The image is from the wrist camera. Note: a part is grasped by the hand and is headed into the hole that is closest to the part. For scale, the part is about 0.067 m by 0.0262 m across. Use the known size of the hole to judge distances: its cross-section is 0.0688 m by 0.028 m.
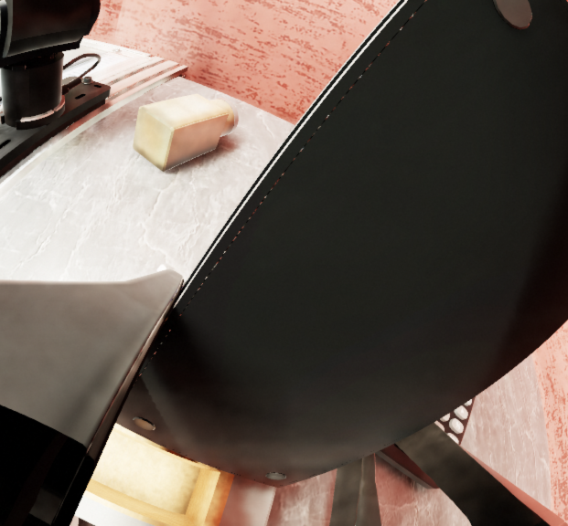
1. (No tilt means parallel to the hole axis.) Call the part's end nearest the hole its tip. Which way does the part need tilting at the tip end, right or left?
Right

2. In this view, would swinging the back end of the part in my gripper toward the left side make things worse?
No

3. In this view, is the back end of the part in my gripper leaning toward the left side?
No

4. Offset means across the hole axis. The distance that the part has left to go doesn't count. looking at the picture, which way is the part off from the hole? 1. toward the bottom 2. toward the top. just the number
2

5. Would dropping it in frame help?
Yes

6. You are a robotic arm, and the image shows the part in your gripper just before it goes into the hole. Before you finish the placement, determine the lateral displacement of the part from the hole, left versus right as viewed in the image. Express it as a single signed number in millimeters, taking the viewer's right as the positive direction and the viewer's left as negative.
+28.3 mm

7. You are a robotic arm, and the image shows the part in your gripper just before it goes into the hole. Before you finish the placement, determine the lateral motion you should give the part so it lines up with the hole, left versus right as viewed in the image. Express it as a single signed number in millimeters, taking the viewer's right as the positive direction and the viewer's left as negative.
-28.3 mm

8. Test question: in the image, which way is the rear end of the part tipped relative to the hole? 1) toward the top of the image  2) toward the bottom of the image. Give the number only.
1

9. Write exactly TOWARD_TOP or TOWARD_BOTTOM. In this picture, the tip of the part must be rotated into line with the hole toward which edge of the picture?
TOWARD_TOP

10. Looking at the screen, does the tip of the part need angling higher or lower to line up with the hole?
Higher
